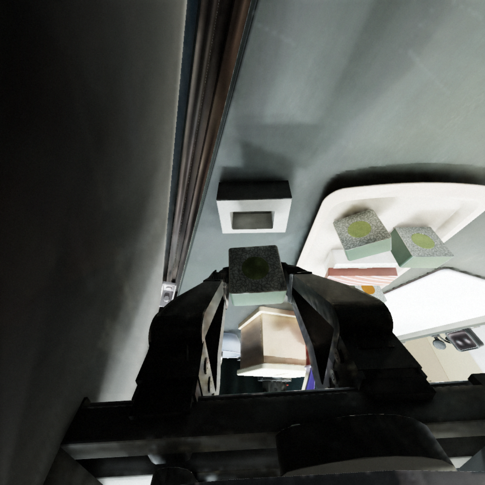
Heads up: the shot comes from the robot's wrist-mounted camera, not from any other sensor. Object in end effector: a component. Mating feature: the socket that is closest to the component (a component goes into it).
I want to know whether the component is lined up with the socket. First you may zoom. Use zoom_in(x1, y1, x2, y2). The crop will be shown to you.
zoom_in(200, 160, 340, 300)
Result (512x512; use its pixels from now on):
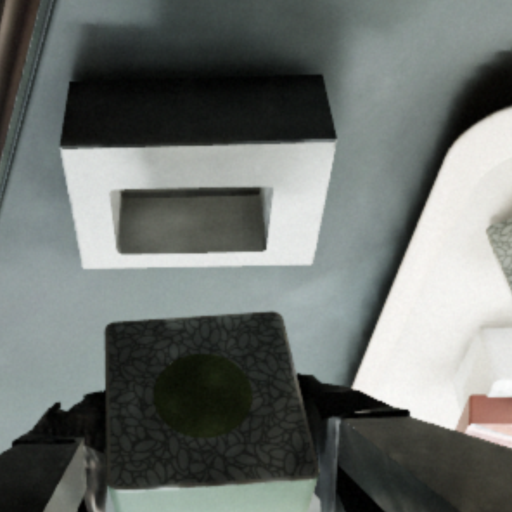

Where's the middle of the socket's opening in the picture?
(191, 222)

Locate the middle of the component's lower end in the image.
(193, 343)

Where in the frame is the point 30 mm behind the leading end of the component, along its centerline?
(205, 472)

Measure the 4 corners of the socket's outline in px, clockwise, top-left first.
(108, 189), (274, 185), (266, 252), (117, 255)

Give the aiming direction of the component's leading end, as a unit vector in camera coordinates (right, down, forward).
[-0.04, -0.79, 0.62]

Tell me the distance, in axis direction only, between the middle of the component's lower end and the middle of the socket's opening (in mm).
34.1 mm

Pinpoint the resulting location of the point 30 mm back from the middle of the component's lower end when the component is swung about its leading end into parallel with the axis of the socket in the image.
(196, 472)

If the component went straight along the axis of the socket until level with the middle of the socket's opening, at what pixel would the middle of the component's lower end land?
(191, 229)

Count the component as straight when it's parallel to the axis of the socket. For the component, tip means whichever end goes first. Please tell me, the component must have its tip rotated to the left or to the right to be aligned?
To the right.

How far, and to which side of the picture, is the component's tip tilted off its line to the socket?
3° to the left

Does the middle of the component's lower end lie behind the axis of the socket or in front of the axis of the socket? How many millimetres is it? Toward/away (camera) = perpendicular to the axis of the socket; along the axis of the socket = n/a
Behind, 2.5 mm

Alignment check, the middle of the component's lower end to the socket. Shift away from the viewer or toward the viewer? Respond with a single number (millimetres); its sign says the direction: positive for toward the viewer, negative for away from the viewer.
2.5

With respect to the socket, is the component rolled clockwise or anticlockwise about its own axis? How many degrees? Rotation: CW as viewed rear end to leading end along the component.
Anticlockwise, 1 degree

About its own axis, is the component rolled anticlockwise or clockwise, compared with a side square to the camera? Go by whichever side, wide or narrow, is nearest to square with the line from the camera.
Clockwise
